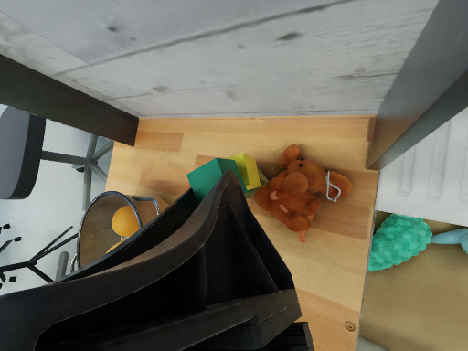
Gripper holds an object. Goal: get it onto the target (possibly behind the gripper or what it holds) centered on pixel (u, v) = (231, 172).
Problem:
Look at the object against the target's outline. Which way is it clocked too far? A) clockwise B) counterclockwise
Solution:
B

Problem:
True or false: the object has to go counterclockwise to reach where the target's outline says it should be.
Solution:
False.

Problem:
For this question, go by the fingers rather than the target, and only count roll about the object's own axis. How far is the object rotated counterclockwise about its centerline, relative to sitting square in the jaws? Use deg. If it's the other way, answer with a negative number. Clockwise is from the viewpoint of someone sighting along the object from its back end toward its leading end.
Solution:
3

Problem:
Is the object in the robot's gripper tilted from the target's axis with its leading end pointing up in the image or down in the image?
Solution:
Up

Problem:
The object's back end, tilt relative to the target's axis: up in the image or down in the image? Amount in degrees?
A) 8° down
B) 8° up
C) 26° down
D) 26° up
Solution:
A

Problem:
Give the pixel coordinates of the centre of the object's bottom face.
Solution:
(227, 182)

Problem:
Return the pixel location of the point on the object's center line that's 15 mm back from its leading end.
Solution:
(218, 184)

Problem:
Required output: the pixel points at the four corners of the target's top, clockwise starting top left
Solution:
(213, 162), (243, 151), (250, 184), (219, 192)

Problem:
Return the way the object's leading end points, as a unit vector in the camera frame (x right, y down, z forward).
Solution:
[0.44, -0.03, 0.90]

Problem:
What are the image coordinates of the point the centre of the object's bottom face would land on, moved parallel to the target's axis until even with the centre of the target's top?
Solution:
(229, 183)

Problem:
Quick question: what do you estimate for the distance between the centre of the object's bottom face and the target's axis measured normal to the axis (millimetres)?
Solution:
9.0
